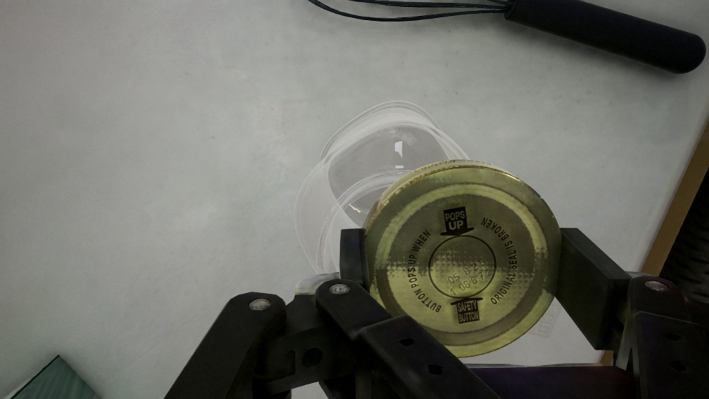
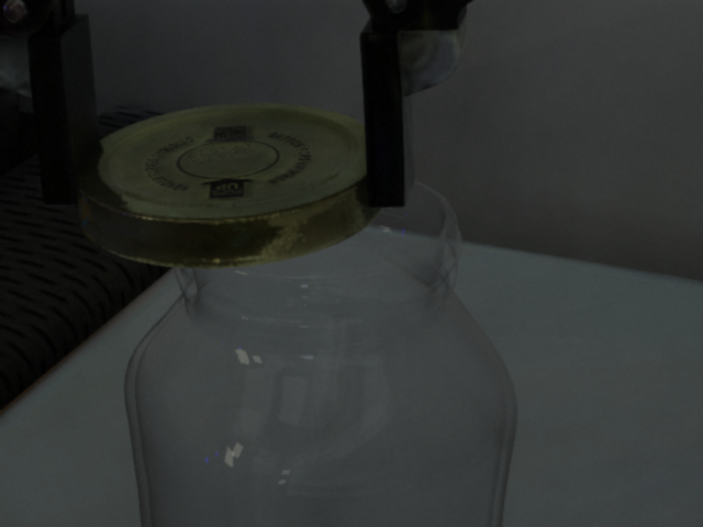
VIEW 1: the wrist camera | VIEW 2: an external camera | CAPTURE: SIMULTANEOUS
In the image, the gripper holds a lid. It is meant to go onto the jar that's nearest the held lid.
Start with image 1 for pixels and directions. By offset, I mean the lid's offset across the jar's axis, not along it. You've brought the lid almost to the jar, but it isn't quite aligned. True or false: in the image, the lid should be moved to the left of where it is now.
True
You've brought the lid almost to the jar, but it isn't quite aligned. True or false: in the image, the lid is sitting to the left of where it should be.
False
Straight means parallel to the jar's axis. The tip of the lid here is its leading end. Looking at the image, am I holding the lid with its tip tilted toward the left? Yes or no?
Yes
